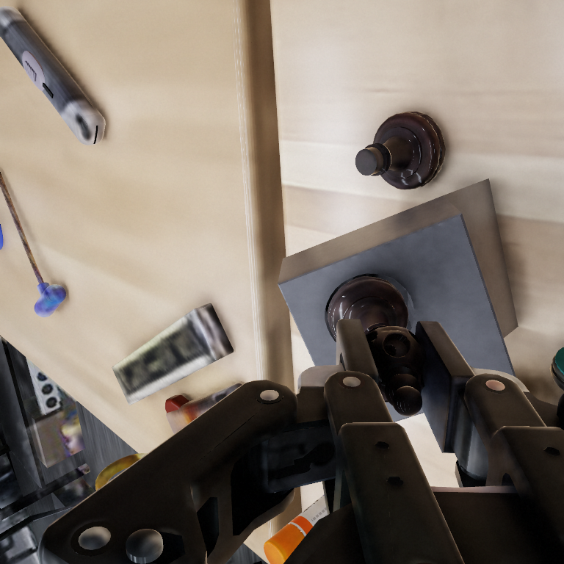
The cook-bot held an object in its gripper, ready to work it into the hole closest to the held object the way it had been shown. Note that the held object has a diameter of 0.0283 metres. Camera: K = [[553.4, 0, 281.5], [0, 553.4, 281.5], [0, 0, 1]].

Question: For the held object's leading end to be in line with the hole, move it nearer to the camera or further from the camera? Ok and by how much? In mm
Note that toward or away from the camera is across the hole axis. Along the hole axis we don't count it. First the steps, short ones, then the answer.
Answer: Leading end at (365, 312), hole at (369, 315)
Gap along the axis ≈ 4.6 mm
Pushed straight in, it lands at (364, 307)
Its miss has a component of 8.3 px nearer to the camera
Scale that way ≈ 2.47 px/mm
Offset = 8.3 / 2.47 = 3.4 mm
Final answer: further, 3.4 mm

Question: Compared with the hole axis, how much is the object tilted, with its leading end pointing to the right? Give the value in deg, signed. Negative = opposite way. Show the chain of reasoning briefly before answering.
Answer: Leading end at (365, 312)
50 mm back along its center line: (397, 372)
If it were straight, that would be at (380, 381)
The difference has a component of 18.6 px to the right
At about 3.62 px/mm, that's 18.6 / 3.62 = 5.1 mm
Its rear end leans asin(5.1 / 50) = 6° that way, so its leading end points to the left
Final answer: -6

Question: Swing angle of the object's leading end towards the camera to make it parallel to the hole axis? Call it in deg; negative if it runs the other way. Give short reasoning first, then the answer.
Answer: If it were straight, the object would be seen about 23° from end-on
It's seen about 22° from end-on
Its rear end leans 23 - 22 = 1° nearer to the camera, so its leading end points further from the camera
Final answer: 1

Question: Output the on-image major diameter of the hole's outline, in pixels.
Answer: 90 px

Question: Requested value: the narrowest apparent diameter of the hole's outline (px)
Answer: 81 px

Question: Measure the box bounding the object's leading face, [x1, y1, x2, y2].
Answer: [327, 275, 404, 348]

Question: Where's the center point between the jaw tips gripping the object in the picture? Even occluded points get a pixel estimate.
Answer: (385, 347)

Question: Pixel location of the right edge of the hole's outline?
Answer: (414, 306)

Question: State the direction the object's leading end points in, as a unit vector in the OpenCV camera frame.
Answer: [-0.03, -0.28, 0.96]

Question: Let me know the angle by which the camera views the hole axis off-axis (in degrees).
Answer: 24°

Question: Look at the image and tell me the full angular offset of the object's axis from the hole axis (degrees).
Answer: 6°
